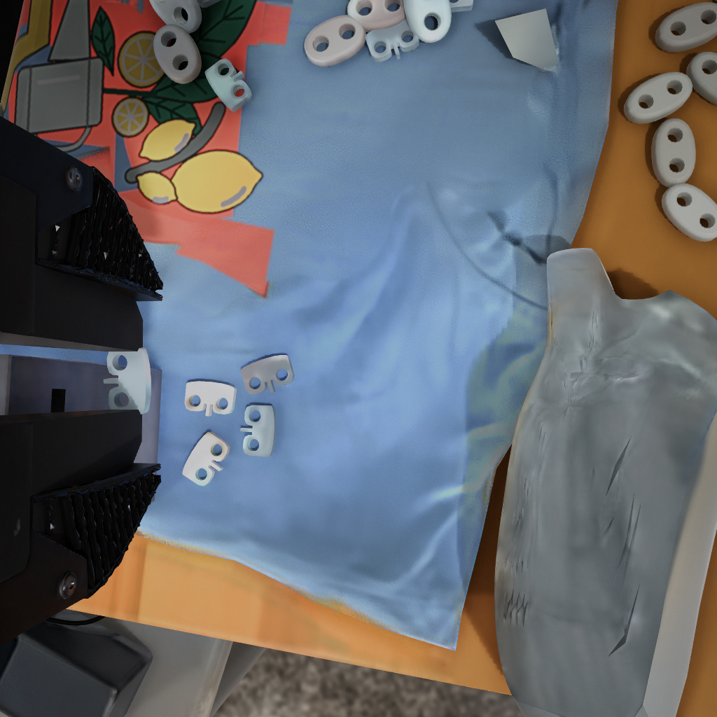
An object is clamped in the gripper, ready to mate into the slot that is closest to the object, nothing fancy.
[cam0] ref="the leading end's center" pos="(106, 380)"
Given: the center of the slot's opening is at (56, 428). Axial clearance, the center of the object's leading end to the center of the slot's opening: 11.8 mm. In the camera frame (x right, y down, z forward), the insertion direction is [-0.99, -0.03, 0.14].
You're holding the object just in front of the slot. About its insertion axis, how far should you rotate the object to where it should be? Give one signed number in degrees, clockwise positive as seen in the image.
+8°

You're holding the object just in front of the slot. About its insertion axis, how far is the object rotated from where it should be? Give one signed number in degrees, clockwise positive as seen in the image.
-8°

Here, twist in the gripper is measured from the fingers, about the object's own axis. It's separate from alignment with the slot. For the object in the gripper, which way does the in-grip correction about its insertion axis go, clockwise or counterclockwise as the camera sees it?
clockwise

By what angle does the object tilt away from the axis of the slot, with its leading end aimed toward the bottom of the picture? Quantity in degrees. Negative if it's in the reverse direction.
+2

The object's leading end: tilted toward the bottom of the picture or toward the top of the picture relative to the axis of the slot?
down

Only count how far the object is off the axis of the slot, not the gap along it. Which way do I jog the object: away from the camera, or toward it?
toward

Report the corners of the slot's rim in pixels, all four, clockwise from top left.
(52, 388), (65, 389), (61, 466), (47, 469)

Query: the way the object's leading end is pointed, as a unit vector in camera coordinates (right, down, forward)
[-0.99, 0.00, 0.16]

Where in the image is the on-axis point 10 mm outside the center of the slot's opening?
(91, 430)

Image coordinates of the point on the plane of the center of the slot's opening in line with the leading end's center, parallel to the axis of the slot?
(66, 379)

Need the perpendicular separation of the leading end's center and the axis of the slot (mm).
13.9 mm
